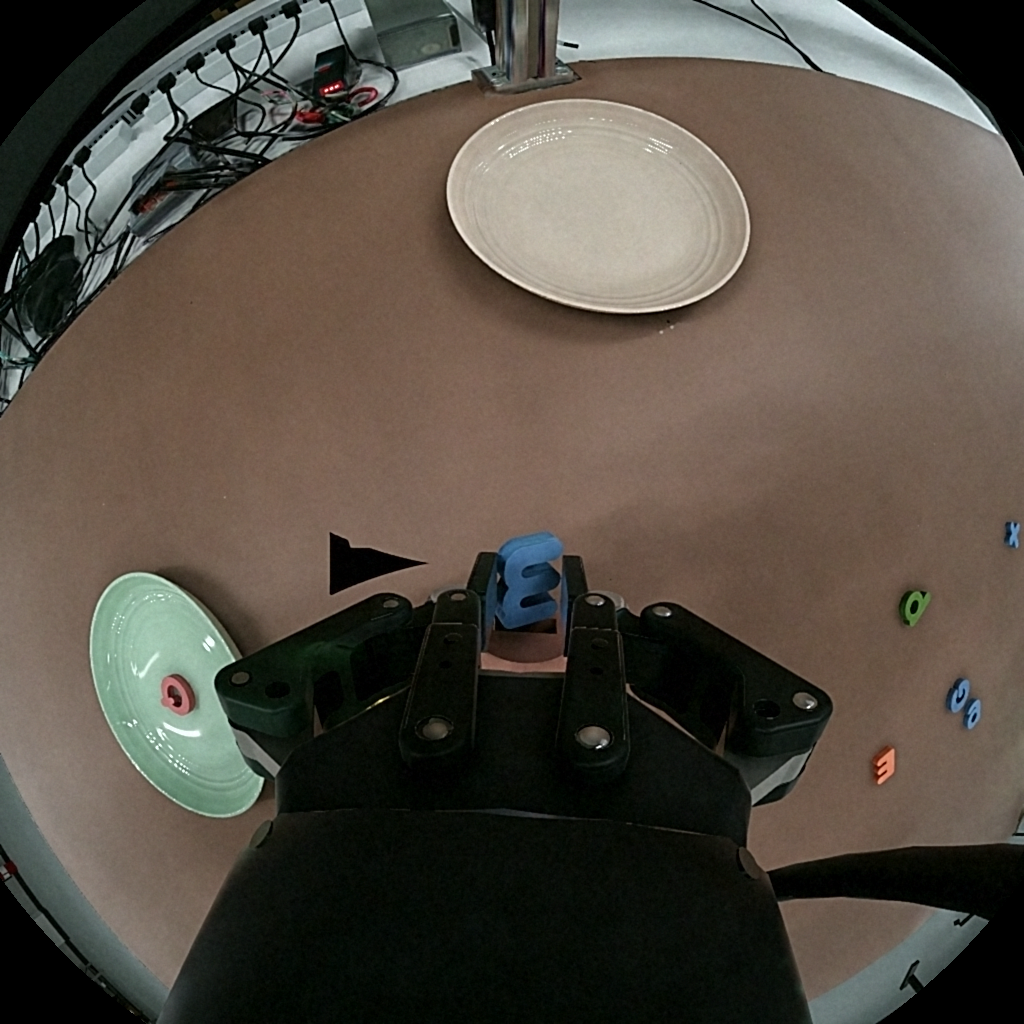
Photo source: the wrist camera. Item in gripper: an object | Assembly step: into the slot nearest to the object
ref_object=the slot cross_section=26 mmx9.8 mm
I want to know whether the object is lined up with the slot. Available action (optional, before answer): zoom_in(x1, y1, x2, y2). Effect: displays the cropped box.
zoom_in(450, 510, 620, 680)
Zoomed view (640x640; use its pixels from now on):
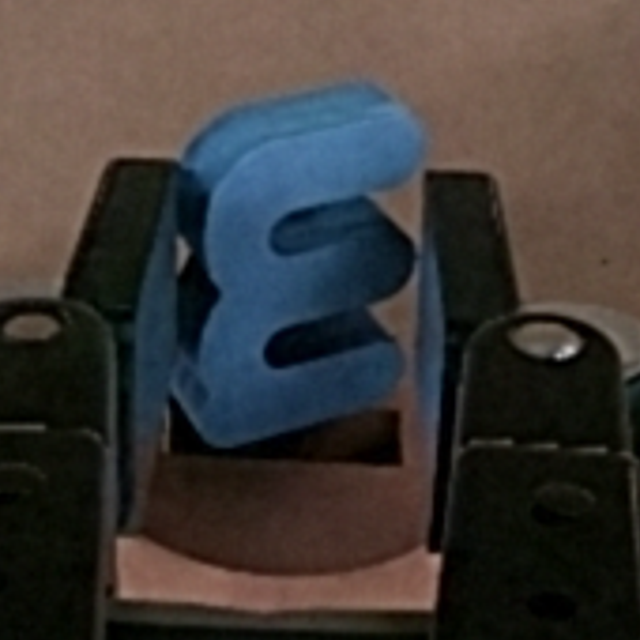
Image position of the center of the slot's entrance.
(283, 431)
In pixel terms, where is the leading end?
(285, 408)
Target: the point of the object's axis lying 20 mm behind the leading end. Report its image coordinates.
(295, 254)
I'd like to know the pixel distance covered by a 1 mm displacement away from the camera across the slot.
5.8
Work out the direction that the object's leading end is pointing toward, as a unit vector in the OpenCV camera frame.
[-0.03, 0.91, 0.42]
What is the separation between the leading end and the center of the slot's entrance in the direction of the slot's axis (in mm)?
4
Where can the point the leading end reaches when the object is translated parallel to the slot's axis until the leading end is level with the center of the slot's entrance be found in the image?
(283, 434)
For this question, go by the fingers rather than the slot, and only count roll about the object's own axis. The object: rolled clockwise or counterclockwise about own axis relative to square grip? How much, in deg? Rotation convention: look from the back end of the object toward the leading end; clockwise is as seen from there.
27° counterclockwise
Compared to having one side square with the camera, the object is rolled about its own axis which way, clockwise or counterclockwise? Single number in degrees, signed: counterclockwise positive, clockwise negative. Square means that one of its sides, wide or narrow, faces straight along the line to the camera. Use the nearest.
28
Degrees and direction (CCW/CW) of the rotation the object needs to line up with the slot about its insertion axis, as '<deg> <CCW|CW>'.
28 CW
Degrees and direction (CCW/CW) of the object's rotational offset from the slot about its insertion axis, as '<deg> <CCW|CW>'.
28 CCW
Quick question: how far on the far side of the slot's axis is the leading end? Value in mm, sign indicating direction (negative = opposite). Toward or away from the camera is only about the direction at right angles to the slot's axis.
-1
